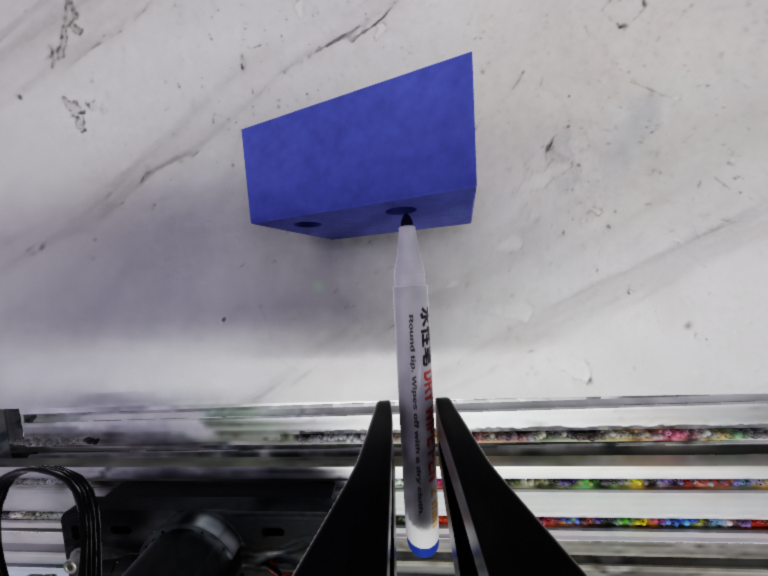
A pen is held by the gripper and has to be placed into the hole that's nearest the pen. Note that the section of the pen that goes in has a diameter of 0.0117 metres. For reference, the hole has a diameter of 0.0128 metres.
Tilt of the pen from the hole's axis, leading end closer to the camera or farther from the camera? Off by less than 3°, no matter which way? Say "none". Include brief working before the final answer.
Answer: Leading end at x=406, y=213
50 mm back along its center line: x=413, y=346
If it were straight, that would be at x=413, y=345
The difference has a component of 1.1 px closer to the camera
At about 0.83 px/mm, that's 1.1 / 0.83 = 1.3 mm
Its rear end leans asin(1.3 / 50) = 1° that way, so its leading end points farther from the camera
Answer: none
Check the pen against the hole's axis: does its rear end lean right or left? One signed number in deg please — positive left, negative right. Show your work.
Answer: Leading end at x=406, y=213
50 mm back along its center line: x=413, y=346
If it were straight, that would be at x=413, y=345
The difference has a component of 0.7 px left
At about 2.63 px/mm, that's 0.7 / 2.63 = 0.3 mm
Its rear end leans asin(0.3 / 50) = 0° that way
Answer: 0
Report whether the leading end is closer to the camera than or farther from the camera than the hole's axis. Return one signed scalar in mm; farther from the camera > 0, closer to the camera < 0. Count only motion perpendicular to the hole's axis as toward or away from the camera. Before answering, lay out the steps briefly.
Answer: Leading end at x=406, y=213, hole at x=400, y=210
Gap along the axis ≈ 3.2 mm
Pushed straight in, it lands at x=405, y=204
Its miss has a component of 6.0 px closer to the camera
Scale that way ≈ 0.66 px/mm
Offset = 6.0 / 0.66 = 9.1 mm
Answer: -9.1
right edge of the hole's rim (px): x=416, y=209
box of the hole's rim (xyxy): [385, 206, 416, 214]
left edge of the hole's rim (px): x=385, y=212
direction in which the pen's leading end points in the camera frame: [-0.06, -1.00, -0.04]
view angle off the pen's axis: 75°
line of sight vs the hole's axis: 76°
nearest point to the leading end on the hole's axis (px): x=401, y=218
